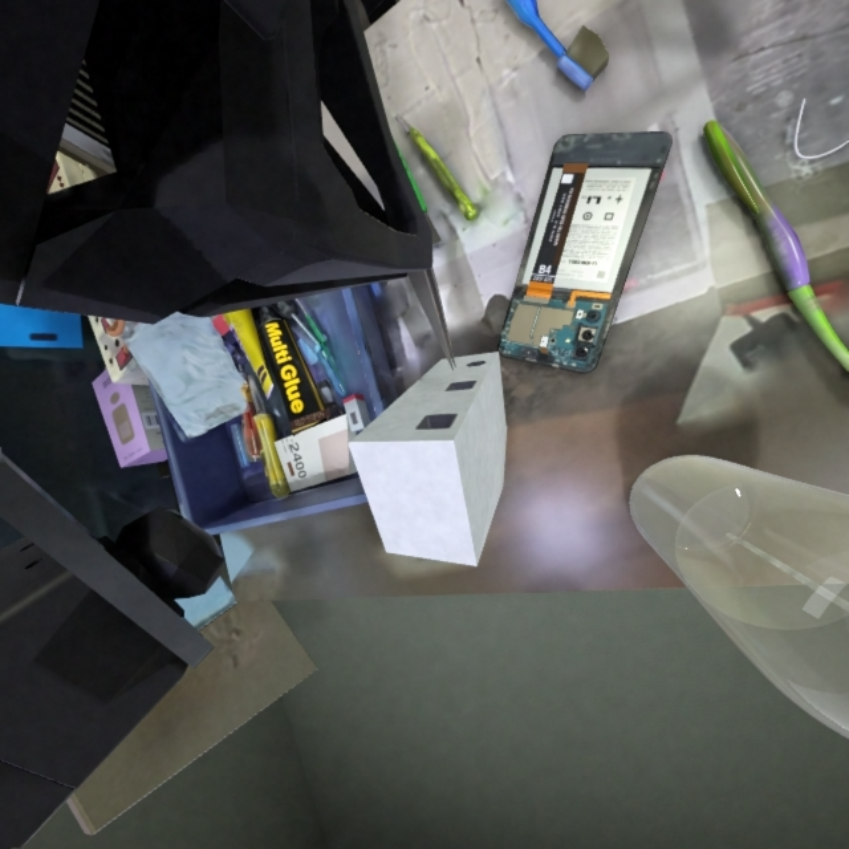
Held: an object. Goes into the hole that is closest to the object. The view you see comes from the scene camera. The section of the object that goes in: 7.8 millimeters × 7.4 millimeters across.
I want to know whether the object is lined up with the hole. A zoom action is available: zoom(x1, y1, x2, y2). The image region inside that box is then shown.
zoom(400, 320, 540, 460)
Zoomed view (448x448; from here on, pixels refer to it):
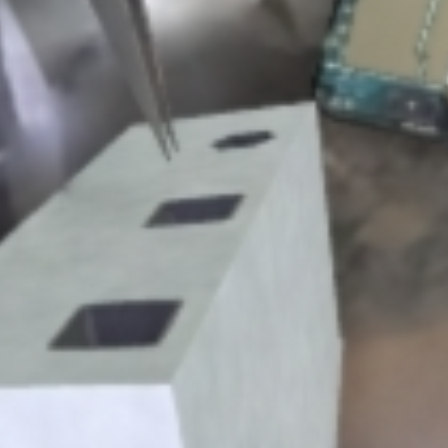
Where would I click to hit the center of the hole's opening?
[195, 210]
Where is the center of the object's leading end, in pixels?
[173, 156]
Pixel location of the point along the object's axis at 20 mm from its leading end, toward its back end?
[132, 41]
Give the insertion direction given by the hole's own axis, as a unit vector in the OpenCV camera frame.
[0.20, 0.90, 0.40]
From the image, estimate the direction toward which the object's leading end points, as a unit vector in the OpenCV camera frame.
[0.35, 0.73, 0.58]
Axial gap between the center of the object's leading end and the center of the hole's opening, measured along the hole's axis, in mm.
9.8 mm
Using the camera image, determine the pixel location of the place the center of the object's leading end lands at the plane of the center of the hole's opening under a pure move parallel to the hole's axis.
[182, 214]
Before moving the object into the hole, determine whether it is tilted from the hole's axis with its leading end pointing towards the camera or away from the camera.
Away
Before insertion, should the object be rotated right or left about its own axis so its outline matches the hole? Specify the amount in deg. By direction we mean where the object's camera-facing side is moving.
Unclear from this view: somewhere between 19° left and 21° right. A closer look or another angle would help.
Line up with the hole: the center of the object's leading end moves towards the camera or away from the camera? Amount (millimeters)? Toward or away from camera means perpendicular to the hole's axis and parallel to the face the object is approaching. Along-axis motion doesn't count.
Hard to tell from this view: probably between 7.0 mm towards and 3.0 mm away. I'd look again from closer, or from another side.
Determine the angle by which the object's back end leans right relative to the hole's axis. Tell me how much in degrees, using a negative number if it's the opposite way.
-9
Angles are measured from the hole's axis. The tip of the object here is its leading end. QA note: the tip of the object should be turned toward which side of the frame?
Left
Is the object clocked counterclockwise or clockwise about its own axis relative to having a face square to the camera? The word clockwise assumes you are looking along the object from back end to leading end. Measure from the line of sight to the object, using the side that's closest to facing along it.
Clockwise
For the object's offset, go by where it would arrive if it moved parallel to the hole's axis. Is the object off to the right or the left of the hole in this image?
The left
